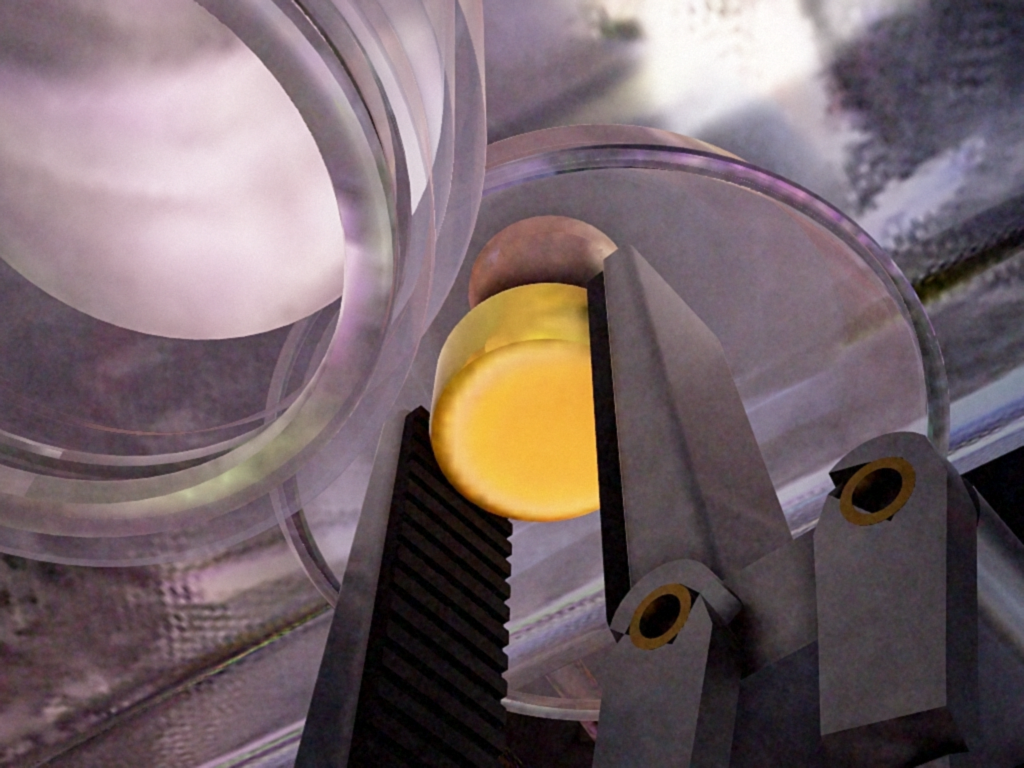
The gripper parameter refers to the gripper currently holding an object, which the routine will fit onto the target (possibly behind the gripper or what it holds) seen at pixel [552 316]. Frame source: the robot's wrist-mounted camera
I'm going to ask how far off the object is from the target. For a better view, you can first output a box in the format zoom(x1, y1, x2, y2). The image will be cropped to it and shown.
zoom(380, 140, 750, 510)
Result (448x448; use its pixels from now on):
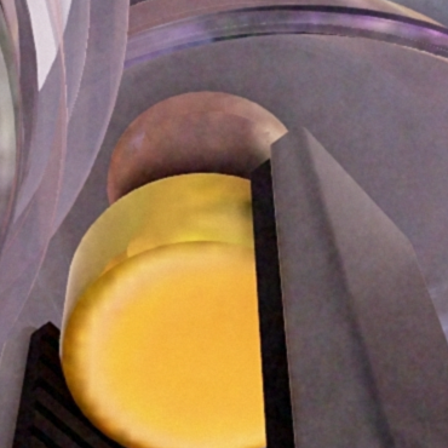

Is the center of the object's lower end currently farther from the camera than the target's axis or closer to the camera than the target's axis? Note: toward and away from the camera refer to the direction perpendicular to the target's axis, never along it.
Farther

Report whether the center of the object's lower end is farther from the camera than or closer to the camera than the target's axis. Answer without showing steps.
Farther

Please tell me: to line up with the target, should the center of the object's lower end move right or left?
Right

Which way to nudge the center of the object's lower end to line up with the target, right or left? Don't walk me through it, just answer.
Right

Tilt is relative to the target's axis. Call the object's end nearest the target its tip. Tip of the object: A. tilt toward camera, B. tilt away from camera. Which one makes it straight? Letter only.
B

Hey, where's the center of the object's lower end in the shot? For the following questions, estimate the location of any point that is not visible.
(198, 286)

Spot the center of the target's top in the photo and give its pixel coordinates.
(208, 214)

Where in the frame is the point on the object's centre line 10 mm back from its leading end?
(201, 337)

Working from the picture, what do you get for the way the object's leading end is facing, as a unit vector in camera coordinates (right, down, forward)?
[-0.02, -0.58, 0.82]

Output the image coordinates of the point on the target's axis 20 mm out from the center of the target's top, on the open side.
(216, 294)

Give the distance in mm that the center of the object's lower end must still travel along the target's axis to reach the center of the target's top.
5.6 mm

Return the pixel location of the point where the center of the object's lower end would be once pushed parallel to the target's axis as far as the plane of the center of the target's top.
(196, 264)

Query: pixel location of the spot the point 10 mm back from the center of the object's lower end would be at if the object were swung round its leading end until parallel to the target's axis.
(201, 329)
